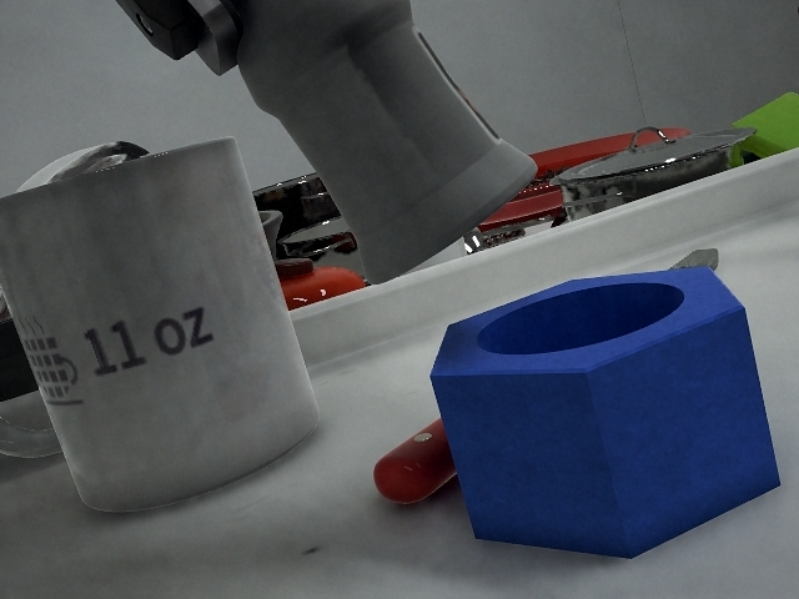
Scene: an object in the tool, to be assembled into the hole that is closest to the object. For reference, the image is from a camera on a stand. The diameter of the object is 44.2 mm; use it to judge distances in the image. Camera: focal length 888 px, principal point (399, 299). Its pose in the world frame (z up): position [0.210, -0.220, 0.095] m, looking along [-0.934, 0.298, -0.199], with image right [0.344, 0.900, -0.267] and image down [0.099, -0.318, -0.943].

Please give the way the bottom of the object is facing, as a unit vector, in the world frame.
[0.14, 0.31, -0.94]
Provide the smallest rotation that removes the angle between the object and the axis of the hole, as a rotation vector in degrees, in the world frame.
[-18, 8, 0]
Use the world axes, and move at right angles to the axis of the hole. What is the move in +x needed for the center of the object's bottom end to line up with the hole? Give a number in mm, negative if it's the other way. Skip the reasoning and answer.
13
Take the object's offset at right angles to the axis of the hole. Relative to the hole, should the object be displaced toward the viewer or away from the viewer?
Toward the viewer
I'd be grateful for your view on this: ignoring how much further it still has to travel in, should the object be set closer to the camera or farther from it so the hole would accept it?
closer
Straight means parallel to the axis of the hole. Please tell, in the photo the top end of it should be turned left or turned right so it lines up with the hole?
right
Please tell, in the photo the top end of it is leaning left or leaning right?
left
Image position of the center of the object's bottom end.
(453, 227)
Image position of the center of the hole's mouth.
(577, 316)
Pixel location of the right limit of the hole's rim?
(681, 290)
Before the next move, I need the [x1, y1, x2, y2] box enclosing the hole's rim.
[475, 282, 684, 354]
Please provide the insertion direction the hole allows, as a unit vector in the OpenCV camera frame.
[0.27, 0.94, 0.20]
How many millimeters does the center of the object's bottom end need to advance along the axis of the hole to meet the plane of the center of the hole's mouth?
25 mm
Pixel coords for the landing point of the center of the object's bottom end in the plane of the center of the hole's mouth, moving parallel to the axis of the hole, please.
(482, 333)
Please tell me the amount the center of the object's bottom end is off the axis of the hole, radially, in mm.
21 mm
